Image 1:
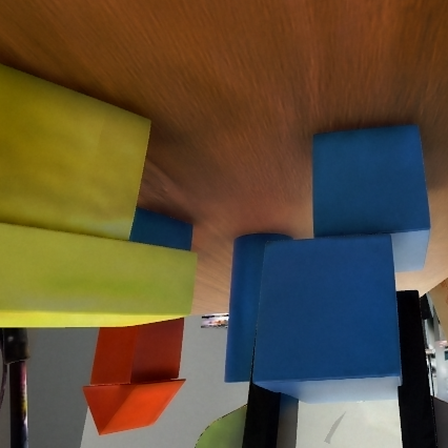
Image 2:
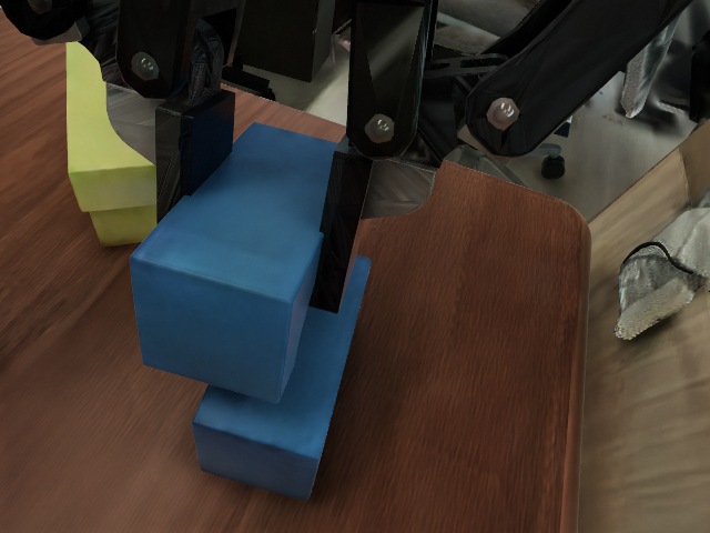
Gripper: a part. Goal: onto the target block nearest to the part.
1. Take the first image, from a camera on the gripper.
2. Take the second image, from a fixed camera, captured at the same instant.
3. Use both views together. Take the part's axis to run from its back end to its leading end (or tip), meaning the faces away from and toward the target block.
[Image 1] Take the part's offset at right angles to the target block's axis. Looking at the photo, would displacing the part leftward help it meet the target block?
No

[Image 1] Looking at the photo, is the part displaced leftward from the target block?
Yes

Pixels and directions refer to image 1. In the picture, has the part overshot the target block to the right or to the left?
It has overshot to the left.

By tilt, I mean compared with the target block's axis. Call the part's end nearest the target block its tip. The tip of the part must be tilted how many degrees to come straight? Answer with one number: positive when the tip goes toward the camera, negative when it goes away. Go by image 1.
+9°

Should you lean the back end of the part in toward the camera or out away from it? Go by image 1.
away

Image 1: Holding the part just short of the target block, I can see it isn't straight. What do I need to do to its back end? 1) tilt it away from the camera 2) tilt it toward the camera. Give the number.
1

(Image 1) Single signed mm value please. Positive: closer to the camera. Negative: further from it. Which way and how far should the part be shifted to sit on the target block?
-3.4

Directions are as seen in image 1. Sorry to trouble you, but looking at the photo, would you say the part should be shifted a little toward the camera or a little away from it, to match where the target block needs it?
away
